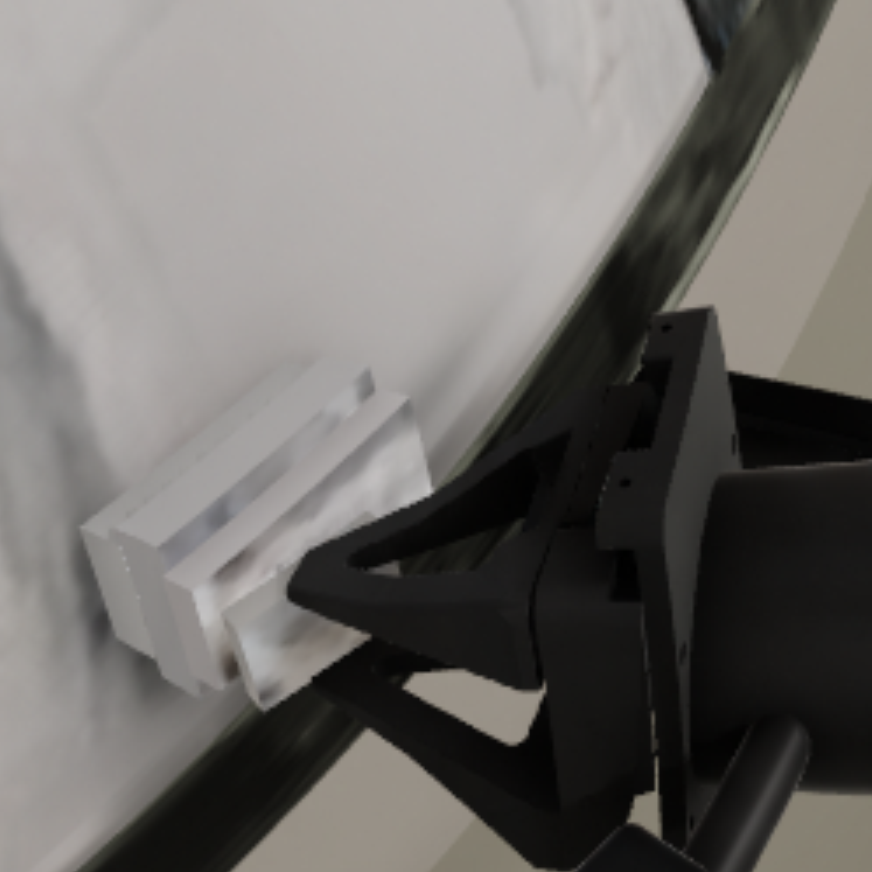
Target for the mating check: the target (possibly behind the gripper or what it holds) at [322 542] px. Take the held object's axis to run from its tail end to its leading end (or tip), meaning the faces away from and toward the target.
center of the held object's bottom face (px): (308, 603)
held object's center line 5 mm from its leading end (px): (318, 612)
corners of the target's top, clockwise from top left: (190, 591), (410, 395), (434, 497), (219, 692)
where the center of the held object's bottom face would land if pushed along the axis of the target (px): (289, 595)
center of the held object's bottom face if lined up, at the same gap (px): (341, 550)
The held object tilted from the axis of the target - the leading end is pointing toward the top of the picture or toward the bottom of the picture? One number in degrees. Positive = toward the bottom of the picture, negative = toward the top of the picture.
-11
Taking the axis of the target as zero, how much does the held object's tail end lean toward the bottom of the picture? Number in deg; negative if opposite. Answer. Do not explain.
+11
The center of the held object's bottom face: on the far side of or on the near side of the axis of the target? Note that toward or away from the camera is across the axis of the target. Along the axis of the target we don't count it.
near side
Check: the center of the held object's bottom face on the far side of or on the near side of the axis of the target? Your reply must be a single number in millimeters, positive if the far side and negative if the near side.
-4.4
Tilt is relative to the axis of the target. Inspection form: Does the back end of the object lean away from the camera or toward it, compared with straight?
The back end leans 10° toward the camera.
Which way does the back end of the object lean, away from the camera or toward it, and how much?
Toward the camera, 10 degrees.
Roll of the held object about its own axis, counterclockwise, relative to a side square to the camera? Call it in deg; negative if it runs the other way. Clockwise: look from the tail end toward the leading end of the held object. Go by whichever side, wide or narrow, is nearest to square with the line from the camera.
-23
